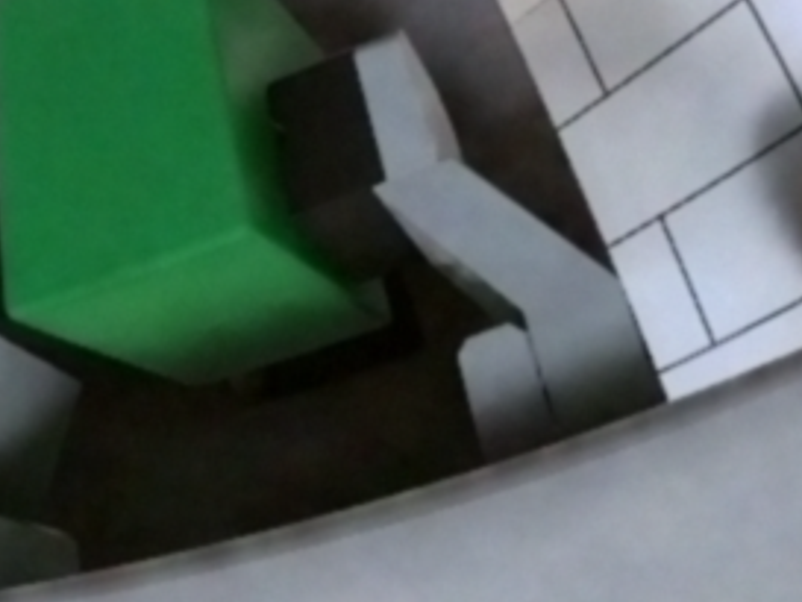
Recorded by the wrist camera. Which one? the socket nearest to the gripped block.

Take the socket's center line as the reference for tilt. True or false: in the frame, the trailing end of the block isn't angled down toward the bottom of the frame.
True
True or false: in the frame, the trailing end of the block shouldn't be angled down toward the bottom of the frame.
False
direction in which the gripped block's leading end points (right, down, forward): [0.41, 0.43, 0.80]
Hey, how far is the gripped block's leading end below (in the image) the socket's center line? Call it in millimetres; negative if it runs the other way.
+0.1
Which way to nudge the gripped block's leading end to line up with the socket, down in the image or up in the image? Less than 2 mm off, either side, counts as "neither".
neither
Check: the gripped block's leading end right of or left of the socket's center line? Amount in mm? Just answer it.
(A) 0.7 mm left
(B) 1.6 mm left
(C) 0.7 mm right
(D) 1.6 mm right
C
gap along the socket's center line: 17.3 mm
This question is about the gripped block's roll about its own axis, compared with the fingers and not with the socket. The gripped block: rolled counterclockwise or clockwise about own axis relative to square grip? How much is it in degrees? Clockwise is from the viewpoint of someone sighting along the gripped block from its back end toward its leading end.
clockwise, 1 degree
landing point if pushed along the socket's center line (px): [296, 250]
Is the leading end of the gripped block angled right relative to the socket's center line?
yes
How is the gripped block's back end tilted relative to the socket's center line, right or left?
left
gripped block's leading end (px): [262, 214]
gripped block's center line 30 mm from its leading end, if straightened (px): [178, 126]
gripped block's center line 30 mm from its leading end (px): [132, 121]
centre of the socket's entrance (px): [291, 250]
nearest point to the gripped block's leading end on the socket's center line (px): [256, 214]
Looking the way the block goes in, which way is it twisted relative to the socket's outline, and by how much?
Clockwise, 3°
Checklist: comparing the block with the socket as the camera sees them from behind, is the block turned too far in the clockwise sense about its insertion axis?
Yes
